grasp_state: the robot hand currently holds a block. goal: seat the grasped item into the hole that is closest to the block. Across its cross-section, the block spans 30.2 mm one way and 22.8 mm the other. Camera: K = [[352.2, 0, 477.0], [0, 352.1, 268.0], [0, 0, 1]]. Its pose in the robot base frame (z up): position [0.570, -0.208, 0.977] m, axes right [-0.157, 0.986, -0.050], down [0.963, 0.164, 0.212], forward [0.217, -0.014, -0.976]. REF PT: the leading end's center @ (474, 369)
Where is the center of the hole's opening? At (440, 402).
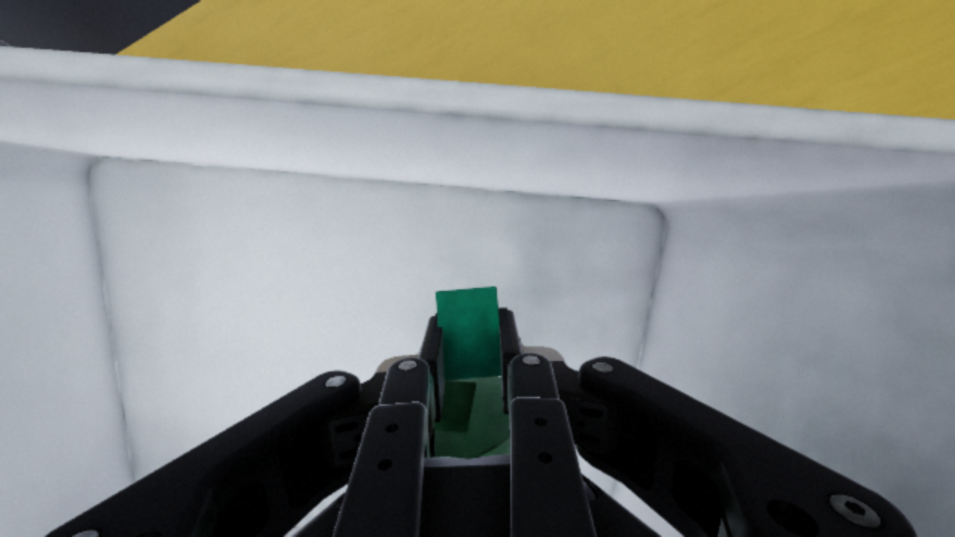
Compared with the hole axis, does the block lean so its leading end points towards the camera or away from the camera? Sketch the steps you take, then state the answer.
If it were straight, the block would be seen about 62° from end-on
It's seen about 78° from end-on
Its tail end leans 78 - 62 = 16° away from the camera, so its leading end points towards the camera
=> towards

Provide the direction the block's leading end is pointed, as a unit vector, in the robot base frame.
[0.93, 0.25, 0.27]

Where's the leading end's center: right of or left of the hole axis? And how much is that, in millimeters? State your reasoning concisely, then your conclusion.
Leading end at (474, 369), hole at (440, 402)
Gap along the axis ≈ 11.2 mm
Pushed straight in, it lands at (474, 394)
Its miss has a component of 34.0 px right
Scale that way ≈ 2.48 px/mm
Offset = 34.0 / 2.48 = 13.7 mm
=> 13.7 mm right

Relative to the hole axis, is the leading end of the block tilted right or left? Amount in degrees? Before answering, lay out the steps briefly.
Leading end at (474, 369)
30 mm back along its center line: (468, 295)
If it were straight, that would be at (474, 298)
The difference has a component of 5.2 px left
At about 2.51 px/mm, that's 5.2 / 2.51 = 2.1 mm
Its tail end leans asin(2.1 / 30) = 4° that way, so its leading end points right
=> 4° right

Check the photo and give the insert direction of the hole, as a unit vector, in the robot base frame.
[0.99, 0.16, 0.00]

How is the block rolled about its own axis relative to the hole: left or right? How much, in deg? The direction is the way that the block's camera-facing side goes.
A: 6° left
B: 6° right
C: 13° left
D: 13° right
B

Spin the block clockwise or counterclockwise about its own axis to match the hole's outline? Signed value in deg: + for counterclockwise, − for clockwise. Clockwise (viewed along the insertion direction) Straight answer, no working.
-6

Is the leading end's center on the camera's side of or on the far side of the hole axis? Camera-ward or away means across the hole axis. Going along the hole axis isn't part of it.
far side

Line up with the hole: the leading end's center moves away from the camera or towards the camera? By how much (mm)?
5.0 mm towards

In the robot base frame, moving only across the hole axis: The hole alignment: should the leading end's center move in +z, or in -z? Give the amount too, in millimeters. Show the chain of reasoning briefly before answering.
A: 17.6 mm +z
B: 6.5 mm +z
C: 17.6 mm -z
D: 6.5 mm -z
Move right ≈ -13.7 mm, along [-0.16, 0.98, -0.11]
Move away from the camera ≈ -5.0 mm, along [0.02, -0.11, -0.99]
z: -13.7 × -0.11 + -5.0 × -0.99 = 6.5 mm
=> B
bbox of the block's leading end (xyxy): [442, 360, 504, 381]
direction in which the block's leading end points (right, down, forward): [0.09, 0.99, -0.07]
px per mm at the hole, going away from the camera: 1.5
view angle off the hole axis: 57°
